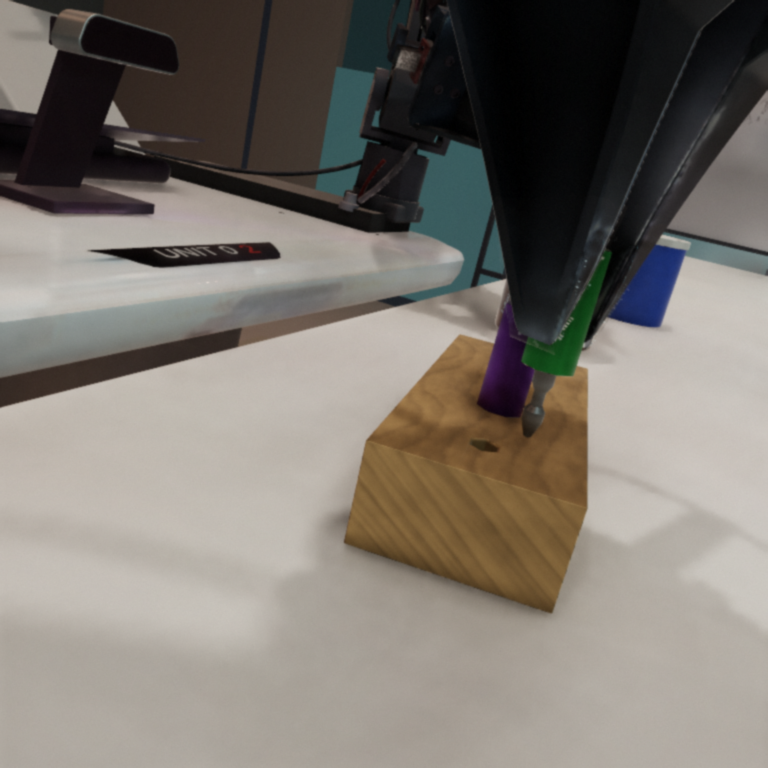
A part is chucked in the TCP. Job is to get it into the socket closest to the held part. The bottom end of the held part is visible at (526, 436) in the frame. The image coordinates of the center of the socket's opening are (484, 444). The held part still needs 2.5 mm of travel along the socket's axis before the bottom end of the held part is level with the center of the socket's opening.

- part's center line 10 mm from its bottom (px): (539, 393)
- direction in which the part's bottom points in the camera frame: [-0.21, 0.93, 0.30]
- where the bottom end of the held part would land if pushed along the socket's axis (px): (523, 447)
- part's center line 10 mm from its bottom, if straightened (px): (539, 393)

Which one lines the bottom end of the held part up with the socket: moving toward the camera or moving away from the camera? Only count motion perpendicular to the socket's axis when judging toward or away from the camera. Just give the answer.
toward

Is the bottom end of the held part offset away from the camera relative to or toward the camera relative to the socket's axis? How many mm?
5.3 mm away

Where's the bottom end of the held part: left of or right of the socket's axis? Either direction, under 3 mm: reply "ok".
right

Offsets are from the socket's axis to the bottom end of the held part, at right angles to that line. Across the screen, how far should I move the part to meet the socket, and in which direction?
8.0 mm to the left

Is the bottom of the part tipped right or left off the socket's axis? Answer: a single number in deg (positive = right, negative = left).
-0.2

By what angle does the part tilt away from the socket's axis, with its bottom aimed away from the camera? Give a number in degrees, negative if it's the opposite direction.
-0.6
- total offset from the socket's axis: 9.6 mm
